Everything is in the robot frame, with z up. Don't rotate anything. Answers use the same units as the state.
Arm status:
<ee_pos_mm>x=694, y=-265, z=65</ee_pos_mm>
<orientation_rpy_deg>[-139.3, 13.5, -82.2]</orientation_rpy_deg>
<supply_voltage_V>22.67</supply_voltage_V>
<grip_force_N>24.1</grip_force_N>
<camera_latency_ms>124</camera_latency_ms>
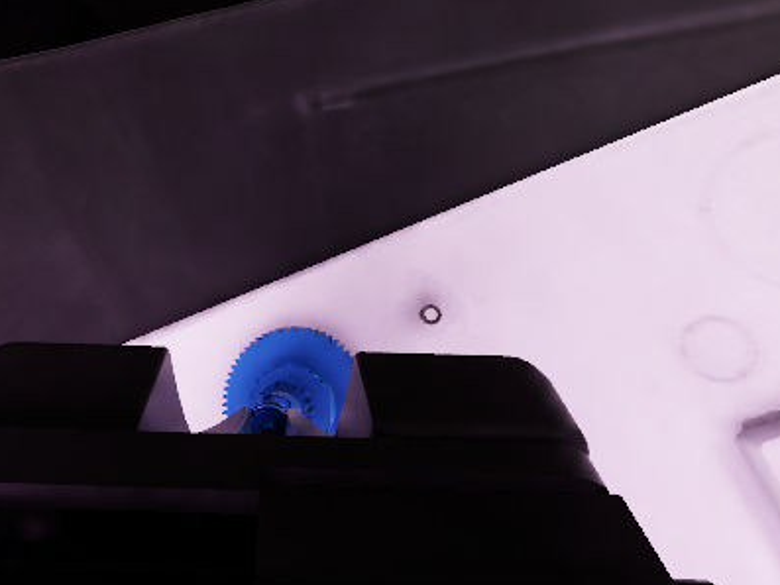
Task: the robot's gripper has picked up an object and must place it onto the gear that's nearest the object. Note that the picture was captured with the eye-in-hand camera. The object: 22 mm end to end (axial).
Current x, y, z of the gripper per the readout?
x=694, y=-265, z=65
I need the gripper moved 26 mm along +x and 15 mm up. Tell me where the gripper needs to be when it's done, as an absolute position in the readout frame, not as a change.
x=720, y=-265, z=80
